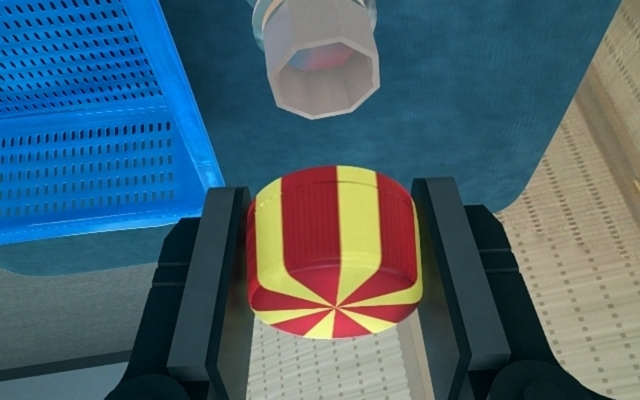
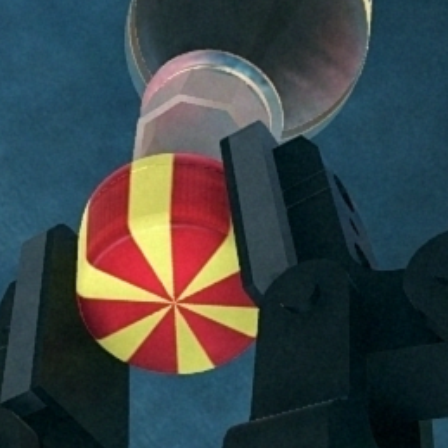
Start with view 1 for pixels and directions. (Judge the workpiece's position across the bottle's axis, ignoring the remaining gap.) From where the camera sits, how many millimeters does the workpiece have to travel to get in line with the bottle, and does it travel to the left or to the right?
3.6 mm, to the right
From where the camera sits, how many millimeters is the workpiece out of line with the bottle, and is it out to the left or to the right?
3.6 mm, to the left
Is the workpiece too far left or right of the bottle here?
left
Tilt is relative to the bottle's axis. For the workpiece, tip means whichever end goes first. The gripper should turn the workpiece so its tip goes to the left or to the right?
So the tip goes to the left.
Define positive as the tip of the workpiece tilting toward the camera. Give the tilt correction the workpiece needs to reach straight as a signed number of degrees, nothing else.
8
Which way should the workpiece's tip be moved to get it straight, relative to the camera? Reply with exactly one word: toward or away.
toward
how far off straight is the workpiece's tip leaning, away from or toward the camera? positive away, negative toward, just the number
+8°
